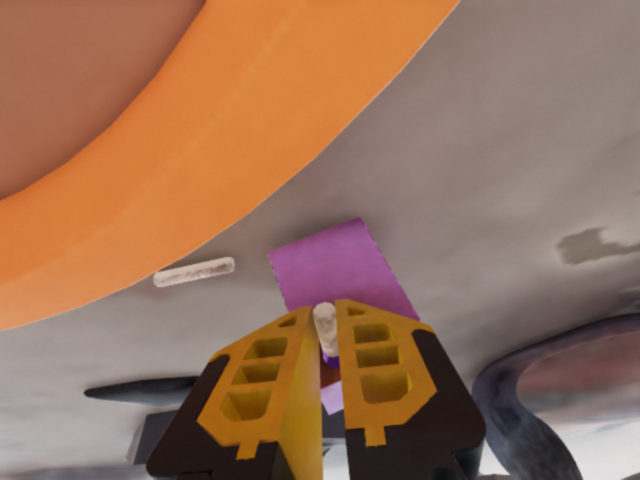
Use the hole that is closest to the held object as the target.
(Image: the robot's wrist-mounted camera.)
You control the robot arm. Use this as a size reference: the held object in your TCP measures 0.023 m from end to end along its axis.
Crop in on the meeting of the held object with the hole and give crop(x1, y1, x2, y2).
crop(280, 270, 380, 370)
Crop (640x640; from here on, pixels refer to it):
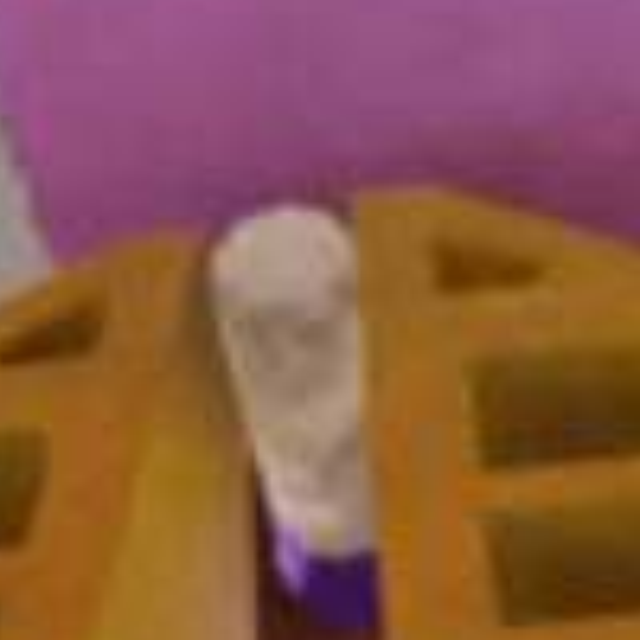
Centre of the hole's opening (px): (377, 523)
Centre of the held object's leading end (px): (342, 506)
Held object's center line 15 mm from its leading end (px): (304, 348)
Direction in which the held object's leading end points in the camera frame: [0.16, 0.74, 0.66]
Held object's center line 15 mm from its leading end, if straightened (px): (312, 404)
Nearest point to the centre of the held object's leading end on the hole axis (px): (373, 509)
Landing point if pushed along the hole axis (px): (346, 519)
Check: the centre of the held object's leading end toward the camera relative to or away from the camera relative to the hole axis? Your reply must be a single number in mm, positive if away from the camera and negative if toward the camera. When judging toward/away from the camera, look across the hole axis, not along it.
1
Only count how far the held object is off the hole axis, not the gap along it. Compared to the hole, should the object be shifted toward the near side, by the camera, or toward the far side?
Toward the near side, 1 mm.
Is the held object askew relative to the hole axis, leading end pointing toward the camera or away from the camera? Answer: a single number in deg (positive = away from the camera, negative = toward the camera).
-13
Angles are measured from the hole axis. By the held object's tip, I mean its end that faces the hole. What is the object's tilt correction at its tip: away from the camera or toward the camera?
The tip needs 13° away from the camera.
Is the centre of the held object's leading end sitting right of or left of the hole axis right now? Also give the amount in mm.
Left, 2 mm
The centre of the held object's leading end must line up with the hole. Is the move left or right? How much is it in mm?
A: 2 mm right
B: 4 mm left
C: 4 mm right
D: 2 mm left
A
